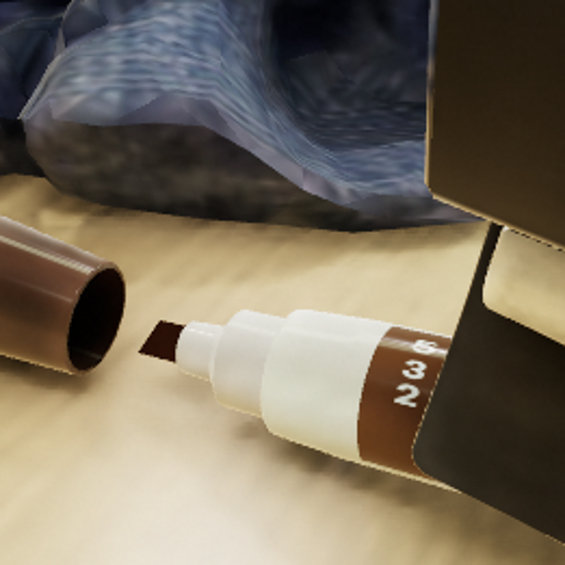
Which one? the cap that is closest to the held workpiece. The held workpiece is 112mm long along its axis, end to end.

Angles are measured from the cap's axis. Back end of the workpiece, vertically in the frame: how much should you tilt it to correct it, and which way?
4°, down
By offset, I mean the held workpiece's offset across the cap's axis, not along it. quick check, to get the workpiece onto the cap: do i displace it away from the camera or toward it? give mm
toward the camera, 4 mm
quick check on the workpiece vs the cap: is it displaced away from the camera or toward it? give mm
away from the camera, 4 mm
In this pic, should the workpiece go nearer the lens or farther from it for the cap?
Nearer
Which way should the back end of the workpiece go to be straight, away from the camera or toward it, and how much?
Away from the camera, 4 degrees.
